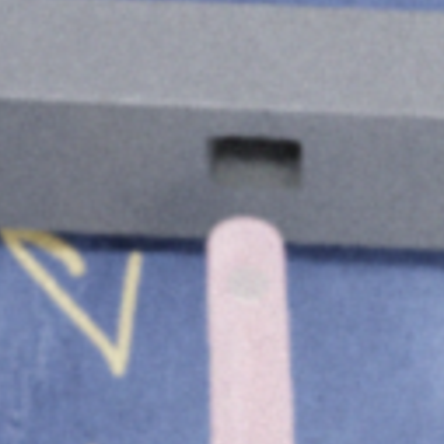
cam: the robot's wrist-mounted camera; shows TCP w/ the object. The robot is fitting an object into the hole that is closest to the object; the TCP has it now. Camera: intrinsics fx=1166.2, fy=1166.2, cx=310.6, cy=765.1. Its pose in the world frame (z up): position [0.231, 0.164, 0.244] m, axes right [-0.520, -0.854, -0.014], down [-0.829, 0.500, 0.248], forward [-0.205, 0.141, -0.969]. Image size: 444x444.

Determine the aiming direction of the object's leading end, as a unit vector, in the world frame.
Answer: [0.73, -0.38, -0.56]

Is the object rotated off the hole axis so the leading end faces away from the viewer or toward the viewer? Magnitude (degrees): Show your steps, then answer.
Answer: Leading end at (244,234)
30 mm back along its center line: (249,396)
If it were straight, that would be at (229,412)
The difference has a component of 15.2 px toward the viewer
At about 3.46 px/mm, that's 15.2 / 3.46 = 4.4 mm
Its back end leans asin(4.4 / 30) = 8° that way, so its leading end points away from the viewer
=> Away, 8°

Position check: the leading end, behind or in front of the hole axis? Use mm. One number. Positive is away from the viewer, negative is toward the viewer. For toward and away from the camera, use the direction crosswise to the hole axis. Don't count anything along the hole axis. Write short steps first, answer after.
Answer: Leading end at (244,234), hole at (254,164)
Gap along the axis ≈ 19.4 mm
Pushed straight in, it lands at (253,125)
Its miss has a component of 37.7 px toward the viewer
Scale that way ≈ 4.5 px/mm
Offset = 37.7 / 4.5 = 8.4 mm
=> -8.4

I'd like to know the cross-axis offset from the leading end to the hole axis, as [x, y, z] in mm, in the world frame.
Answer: [-3.0, 2.2, -7.5]

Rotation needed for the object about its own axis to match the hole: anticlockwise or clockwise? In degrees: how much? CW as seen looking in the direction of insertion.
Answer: Anticlockwise, 6°
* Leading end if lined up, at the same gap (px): (246,268)
